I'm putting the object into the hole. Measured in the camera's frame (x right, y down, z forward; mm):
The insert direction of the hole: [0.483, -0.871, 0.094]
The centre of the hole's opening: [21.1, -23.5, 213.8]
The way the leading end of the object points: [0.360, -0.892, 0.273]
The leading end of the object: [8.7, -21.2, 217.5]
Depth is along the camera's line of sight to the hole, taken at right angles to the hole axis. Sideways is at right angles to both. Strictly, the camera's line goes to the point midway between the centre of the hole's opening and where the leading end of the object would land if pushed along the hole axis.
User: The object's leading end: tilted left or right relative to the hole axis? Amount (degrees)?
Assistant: left, 7°

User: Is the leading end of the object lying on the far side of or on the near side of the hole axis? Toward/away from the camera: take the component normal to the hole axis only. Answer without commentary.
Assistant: far side

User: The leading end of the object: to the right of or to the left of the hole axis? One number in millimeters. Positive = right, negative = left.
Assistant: -10

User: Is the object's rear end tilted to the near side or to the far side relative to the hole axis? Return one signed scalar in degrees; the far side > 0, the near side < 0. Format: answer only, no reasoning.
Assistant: -10
